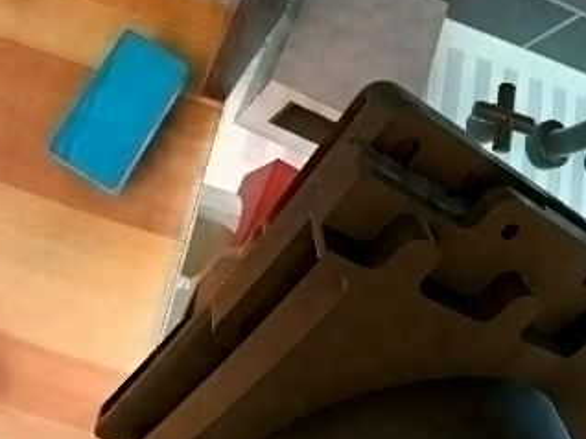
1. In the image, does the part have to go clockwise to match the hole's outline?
No.
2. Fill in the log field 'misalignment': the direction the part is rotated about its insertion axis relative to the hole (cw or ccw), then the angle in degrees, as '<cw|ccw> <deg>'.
cw 9
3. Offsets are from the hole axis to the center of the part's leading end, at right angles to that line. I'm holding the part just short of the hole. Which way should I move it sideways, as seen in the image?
Right.
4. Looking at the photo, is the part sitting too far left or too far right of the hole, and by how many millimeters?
Too far left, 1.8 mm
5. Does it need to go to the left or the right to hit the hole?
right
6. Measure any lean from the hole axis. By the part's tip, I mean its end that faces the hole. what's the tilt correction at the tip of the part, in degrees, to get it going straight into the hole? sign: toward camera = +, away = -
+9°
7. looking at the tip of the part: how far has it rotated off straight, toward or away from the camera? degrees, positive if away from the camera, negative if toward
+9°
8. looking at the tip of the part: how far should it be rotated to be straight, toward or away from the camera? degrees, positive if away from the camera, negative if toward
-9°
